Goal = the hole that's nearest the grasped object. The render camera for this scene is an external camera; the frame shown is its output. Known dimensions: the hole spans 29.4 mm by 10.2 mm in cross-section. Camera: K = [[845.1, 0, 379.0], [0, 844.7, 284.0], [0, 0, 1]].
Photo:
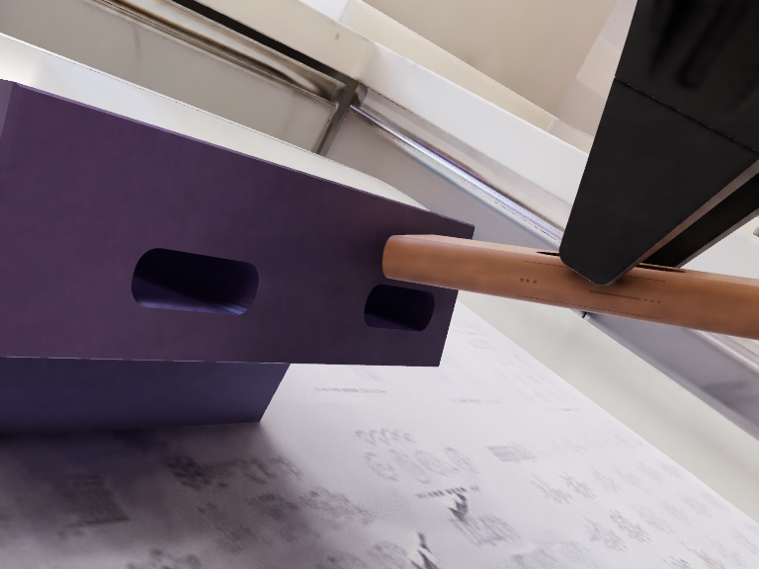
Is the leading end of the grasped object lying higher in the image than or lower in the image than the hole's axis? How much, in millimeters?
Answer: 12.7 mm higher

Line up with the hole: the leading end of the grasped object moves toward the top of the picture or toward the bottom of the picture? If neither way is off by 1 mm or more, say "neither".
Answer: Down

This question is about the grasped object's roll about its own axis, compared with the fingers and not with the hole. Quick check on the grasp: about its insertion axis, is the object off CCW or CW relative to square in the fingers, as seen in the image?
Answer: CCW

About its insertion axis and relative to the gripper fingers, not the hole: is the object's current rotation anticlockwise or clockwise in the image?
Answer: anticlockwise

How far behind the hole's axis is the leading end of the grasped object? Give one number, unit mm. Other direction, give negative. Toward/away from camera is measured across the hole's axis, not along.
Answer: -7.8

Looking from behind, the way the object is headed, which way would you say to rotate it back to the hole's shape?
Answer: Clockwise.

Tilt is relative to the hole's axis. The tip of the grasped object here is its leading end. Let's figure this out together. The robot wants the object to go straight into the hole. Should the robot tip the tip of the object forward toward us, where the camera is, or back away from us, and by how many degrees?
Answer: Back away from us, 7 degrees.

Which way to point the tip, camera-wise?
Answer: Away from the camera.

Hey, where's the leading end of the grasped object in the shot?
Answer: [412, 255]

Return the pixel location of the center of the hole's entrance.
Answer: [401, 308]

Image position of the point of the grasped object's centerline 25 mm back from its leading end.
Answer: [515, 271]

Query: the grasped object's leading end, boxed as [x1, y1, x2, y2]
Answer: [382, 234, 439, 278]

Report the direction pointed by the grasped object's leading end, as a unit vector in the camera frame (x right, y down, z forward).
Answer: [-0.87, -0.15, 0.47]

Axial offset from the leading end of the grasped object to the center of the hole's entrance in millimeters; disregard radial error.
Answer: 4.0 mm

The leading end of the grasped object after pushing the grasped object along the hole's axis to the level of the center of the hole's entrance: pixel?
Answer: [398, 251]
